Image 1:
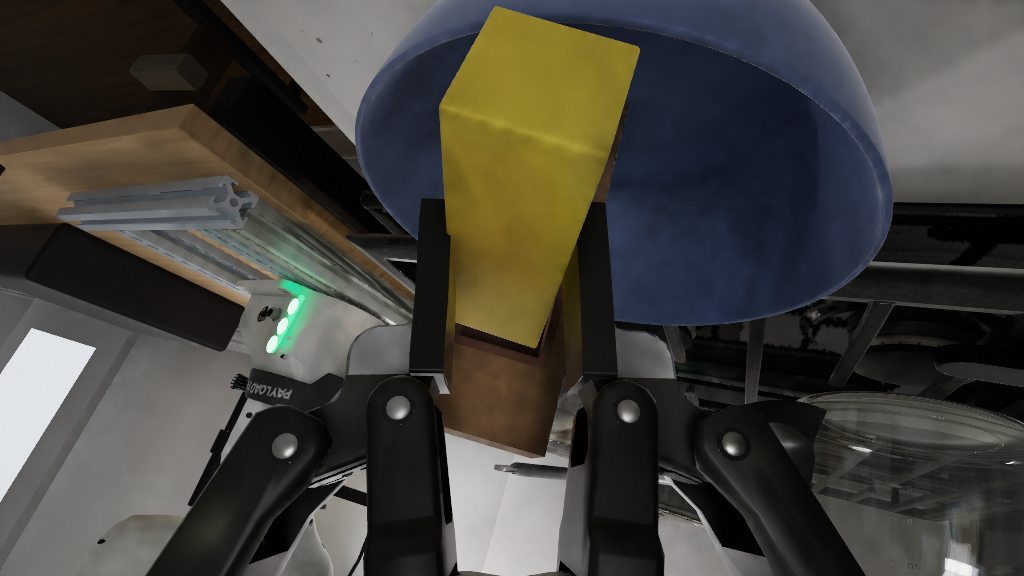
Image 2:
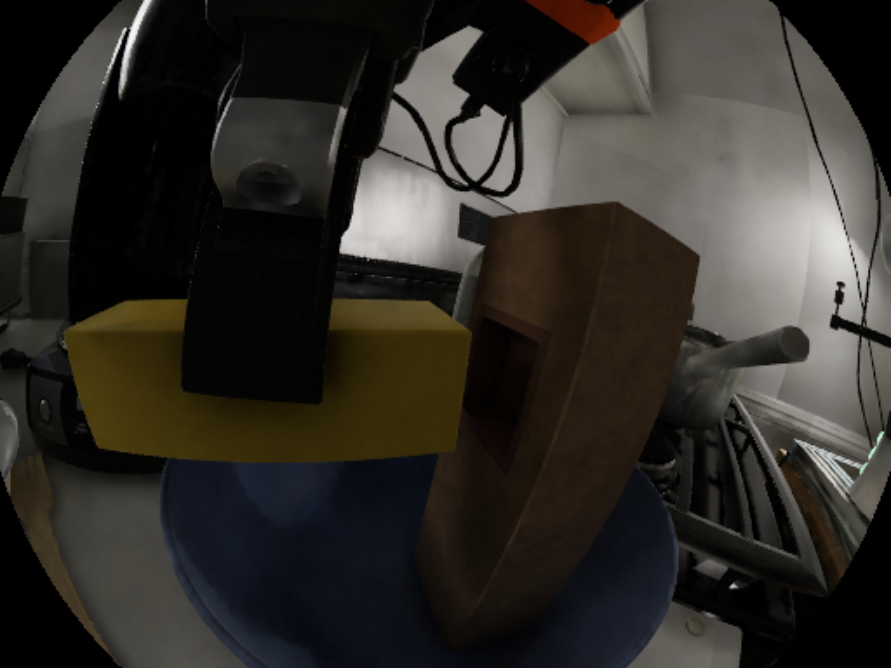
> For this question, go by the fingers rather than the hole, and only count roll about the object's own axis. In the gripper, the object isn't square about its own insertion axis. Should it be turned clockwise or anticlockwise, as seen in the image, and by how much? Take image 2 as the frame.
anticlockwise, 17.9°
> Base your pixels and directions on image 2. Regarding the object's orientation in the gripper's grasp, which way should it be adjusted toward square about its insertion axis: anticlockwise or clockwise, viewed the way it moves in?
Anticlockwise
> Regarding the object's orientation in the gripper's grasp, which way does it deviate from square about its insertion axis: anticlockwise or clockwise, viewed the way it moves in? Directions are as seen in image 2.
Clockwise
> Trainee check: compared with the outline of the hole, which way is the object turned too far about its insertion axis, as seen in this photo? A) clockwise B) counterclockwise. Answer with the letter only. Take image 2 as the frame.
A
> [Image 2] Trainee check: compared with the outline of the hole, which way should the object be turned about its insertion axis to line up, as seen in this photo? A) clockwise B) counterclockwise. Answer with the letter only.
B
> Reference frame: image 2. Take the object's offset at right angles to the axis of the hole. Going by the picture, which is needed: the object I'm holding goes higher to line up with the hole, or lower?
lower
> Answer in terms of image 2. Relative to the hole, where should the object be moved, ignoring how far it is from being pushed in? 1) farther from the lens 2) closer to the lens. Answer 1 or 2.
1
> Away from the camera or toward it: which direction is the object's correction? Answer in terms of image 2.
Away from the camera.
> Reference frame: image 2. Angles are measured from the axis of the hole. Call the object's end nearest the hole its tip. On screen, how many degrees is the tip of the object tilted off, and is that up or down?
6.8°, up
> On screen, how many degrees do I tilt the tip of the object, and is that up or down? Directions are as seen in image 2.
6.8°, down
